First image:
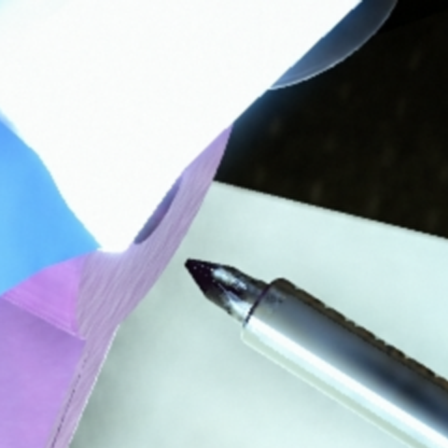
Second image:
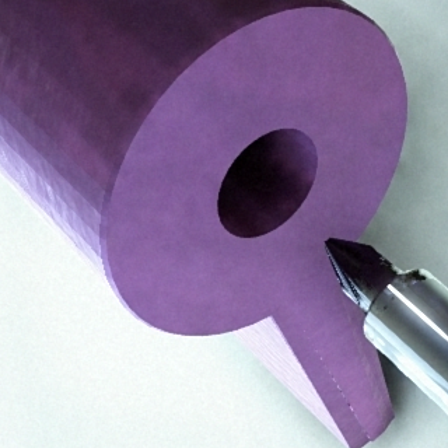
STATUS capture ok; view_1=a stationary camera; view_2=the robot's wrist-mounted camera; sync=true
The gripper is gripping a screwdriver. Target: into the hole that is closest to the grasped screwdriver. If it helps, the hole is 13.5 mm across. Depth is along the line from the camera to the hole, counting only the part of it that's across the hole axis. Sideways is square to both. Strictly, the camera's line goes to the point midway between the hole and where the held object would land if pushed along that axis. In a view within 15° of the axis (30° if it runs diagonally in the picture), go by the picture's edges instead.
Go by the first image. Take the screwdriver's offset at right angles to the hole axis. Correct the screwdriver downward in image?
No
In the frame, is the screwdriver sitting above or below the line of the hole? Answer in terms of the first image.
Below
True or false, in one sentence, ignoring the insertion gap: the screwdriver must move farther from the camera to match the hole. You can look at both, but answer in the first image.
False, it must not move farther from the camera.
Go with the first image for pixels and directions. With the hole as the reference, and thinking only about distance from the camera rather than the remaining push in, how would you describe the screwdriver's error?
Further from the camera than the target
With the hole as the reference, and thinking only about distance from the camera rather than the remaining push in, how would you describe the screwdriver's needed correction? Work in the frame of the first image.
Closer to the camera
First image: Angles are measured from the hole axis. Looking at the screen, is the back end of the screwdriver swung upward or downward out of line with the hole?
downward
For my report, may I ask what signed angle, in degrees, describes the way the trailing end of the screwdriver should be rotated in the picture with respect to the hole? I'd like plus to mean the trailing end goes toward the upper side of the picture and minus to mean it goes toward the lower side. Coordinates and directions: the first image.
+5°
